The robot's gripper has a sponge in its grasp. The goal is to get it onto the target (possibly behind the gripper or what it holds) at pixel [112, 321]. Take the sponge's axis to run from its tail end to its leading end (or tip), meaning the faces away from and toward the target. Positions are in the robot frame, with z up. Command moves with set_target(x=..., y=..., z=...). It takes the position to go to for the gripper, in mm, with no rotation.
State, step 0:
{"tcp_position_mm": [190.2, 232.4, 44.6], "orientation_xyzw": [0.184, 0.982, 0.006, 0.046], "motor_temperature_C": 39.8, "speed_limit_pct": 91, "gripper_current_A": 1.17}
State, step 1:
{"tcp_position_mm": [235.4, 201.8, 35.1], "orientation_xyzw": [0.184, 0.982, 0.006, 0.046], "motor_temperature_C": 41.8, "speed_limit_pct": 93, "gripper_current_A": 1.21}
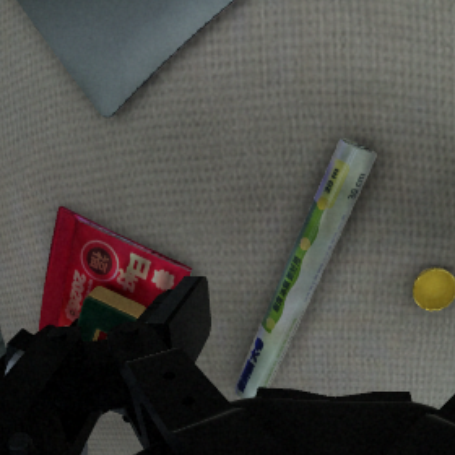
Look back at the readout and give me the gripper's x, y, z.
[235.4, 201.8, 35.1]
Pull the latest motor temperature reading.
41.8 C
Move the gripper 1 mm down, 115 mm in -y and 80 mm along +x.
set_target(x=315.4, y=86.8, z=34.1)
